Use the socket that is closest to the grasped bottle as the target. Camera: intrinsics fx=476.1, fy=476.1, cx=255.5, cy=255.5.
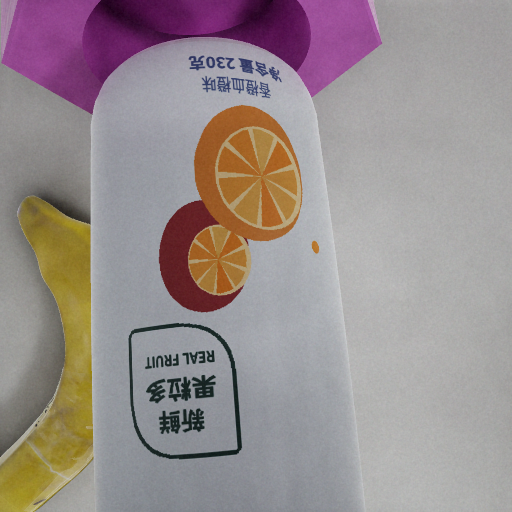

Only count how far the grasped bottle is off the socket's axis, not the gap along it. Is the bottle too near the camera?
No

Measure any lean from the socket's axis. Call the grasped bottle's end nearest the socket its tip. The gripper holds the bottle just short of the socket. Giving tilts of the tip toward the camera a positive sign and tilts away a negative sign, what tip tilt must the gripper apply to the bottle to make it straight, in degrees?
+2°

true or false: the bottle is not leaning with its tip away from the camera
false

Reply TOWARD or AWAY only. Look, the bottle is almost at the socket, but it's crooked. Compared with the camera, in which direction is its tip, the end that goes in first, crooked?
AWAY

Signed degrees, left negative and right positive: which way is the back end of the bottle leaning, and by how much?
-2°

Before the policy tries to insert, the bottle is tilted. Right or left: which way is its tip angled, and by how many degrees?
Right, 2 degrees

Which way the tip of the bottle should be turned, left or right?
It should be turned to the left.
